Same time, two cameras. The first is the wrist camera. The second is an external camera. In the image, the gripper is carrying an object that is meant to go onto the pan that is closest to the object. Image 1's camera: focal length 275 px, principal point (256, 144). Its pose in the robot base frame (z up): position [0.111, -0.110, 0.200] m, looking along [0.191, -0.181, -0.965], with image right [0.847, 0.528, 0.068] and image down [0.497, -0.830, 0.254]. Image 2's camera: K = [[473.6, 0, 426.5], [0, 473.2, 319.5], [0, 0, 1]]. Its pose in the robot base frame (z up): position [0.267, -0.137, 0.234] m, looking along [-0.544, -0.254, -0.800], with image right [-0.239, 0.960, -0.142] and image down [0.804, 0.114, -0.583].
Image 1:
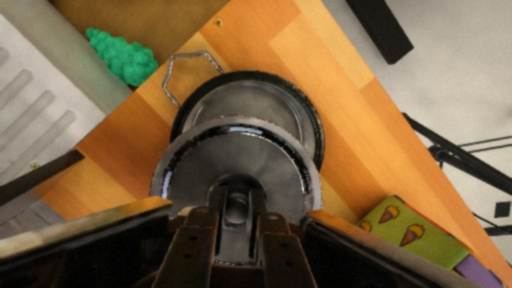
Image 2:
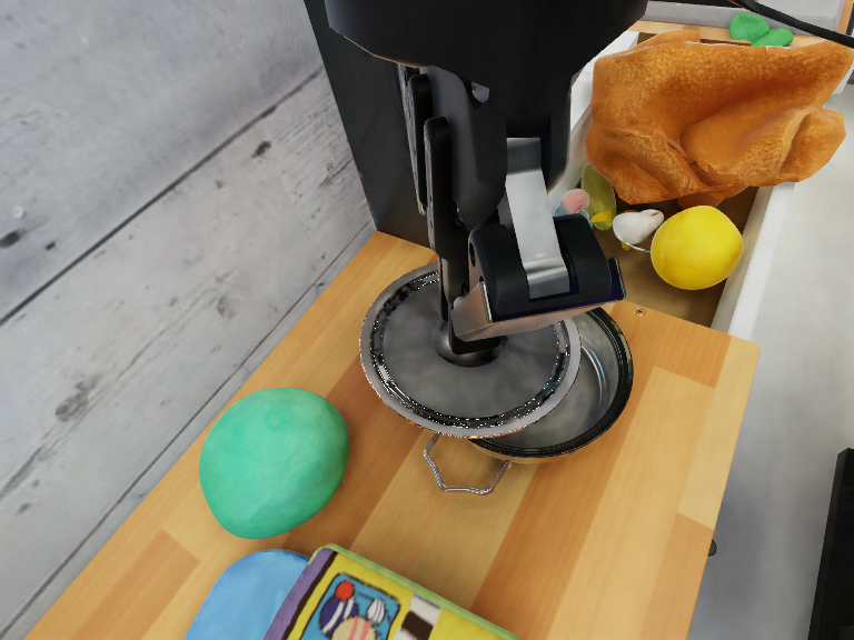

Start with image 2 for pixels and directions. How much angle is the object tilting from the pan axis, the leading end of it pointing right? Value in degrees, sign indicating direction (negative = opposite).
-6

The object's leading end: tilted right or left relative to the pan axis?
Left

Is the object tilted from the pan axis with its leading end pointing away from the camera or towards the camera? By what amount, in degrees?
Towards, 3 degrees

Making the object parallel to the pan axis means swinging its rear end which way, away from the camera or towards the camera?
Towards

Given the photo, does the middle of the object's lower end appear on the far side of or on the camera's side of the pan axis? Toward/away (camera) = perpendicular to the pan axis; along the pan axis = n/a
Camera's side

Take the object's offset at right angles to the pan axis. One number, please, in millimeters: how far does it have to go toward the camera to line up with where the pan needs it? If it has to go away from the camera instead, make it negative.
-1.4 mm
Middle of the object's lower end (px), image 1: (237, 199)
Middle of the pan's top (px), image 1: (248, 150)
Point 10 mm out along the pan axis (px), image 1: (249, 154)
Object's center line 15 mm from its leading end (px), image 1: (237, 208)
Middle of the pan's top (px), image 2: (524, 357)
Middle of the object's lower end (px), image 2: (468, 340)
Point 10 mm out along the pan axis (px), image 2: (524, 346)
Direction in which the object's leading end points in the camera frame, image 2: [0.03, 0.62, 0.78]
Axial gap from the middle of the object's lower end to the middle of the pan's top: 19.5 mm
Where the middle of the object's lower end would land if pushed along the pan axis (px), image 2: (471, 361)
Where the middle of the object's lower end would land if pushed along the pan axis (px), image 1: (237, 186)
